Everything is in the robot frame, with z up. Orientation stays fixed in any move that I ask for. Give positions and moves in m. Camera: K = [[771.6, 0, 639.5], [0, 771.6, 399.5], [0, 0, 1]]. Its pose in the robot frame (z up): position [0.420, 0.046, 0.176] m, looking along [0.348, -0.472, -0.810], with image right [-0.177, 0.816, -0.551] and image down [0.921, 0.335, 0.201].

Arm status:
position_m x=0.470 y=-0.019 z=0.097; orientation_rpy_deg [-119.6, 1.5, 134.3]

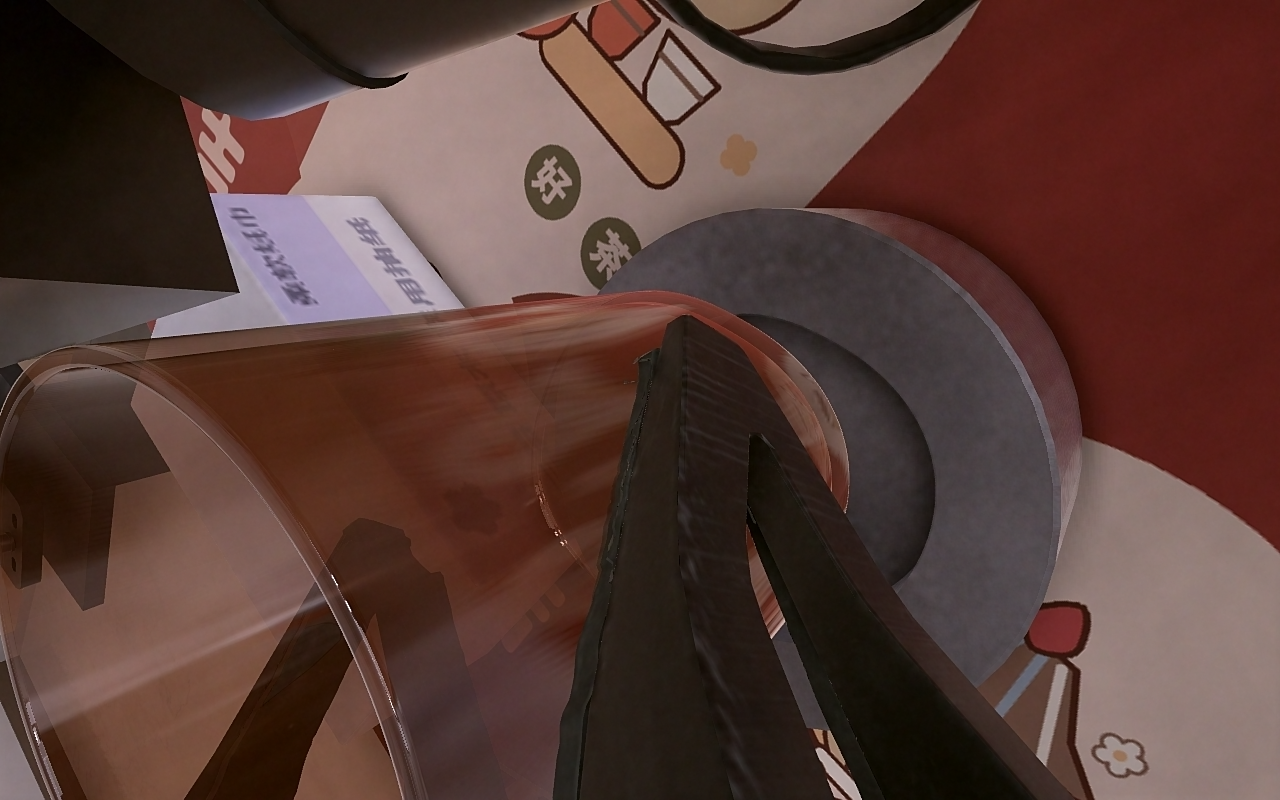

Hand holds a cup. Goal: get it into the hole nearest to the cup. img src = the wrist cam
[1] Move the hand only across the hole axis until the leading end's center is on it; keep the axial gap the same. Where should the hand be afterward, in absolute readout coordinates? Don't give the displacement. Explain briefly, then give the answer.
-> Now at x=0.470 y=-0.019 z=0.097
Move by x=0.005 y=0.009 z=0.000
x: 0.470 + 0.005 = 0.475
y: -0.019 + 0.009 = -0.010
z: 0.097 + 0.000 = 0.097
Answer: x=0.475 y=-0.010 z=0.097
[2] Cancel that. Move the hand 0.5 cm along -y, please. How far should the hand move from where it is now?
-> x=0.000 y=-0.005 z=0.000
